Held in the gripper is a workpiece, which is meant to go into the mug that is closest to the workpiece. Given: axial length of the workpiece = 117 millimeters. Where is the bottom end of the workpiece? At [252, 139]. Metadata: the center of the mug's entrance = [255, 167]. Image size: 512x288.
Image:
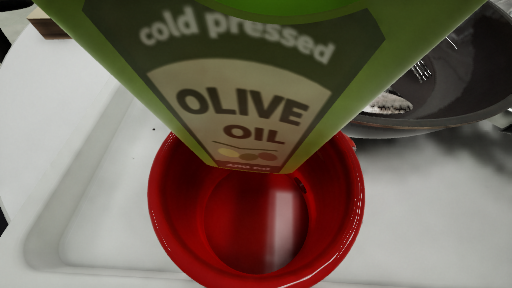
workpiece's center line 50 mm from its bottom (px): [252, 61]
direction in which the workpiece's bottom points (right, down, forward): [-0.02, 0.29, 0.96]
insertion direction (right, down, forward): [-0.01, 0.54, 0.84]
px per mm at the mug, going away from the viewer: 2.1
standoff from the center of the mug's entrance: 5.3 mm
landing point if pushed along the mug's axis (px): [252, 145]

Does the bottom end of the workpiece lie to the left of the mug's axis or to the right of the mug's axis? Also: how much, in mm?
left, 1.4 mm

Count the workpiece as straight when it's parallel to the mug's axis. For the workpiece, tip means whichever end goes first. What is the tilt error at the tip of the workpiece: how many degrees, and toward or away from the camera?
16° away from the camera

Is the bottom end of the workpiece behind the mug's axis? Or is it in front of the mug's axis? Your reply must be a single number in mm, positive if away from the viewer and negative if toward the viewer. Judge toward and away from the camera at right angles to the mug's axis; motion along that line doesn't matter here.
10.9

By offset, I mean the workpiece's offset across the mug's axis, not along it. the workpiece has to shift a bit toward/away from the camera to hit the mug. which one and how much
toward, 10.9 mm
